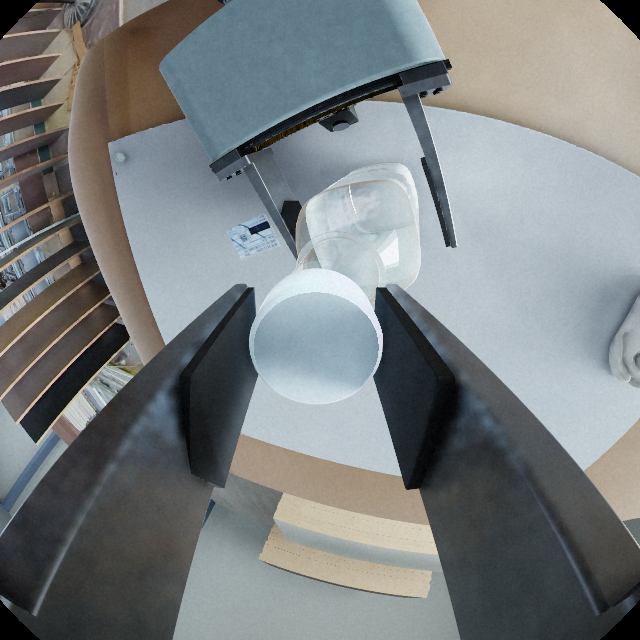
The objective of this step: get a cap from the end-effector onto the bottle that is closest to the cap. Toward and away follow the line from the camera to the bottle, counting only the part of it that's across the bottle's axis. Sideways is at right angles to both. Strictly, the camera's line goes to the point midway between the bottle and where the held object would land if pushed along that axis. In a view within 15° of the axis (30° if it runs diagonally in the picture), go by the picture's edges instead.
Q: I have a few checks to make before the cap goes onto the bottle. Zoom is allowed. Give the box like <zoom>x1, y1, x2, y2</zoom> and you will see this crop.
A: <zoom>230, 200, 400, 370</zoom>
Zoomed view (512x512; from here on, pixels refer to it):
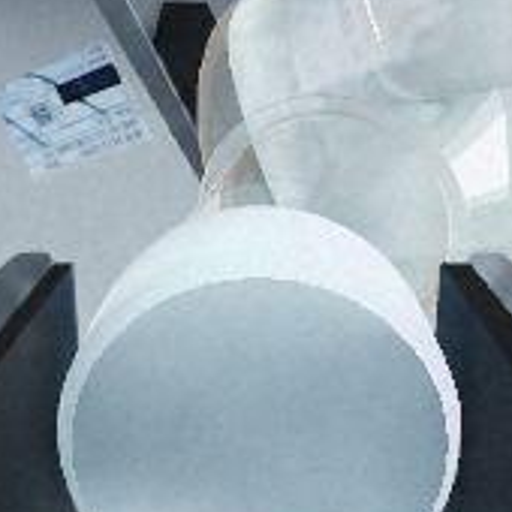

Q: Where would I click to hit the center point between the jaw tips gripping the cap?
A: (259, 387)

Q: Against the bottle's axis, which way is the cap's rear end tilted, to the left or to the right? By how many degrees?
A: 10° right

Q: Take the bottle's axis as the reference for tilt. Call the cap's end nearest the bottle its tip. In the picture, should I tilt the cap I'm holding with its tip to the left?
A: No

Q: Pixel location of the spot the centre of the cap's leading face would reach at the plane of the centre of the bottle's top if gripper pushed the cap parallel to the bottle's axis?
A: (295, 304)

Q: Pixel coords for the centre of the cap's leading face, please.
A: (260, 371)

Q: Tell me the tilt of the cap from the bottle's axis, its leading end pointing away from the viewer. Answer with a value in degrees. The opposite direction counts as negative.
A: 21

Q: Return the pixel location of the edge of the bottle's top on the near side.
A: (347, 197)

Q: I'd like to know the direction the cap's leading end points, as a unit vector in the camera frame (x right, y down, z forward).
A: [0.00, -0.38, 0.93]

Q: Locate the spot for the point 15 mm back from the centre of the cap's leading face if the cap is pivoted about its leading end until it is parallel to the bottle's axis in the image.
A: (214, 461)

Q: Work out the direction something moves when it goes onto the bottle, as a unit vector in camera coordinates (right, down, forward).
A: [0.30, -0.58, 0.76]

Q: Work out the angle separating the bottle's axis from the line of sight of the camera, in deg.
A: 37

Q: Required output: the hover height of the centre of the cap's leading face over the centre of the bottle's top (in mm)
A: 14.1

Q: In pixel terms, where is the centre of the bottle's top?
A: (292, 302)

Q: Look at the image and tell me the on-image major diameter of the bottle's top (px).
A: 267

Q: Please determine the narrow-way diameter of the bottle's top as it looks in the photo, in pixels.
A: 213

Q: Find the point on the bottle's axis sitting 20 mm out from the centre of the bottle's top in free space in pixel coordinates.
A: (240, 402)

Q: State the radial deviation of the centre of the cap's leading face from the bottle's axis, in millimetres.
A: 0.4
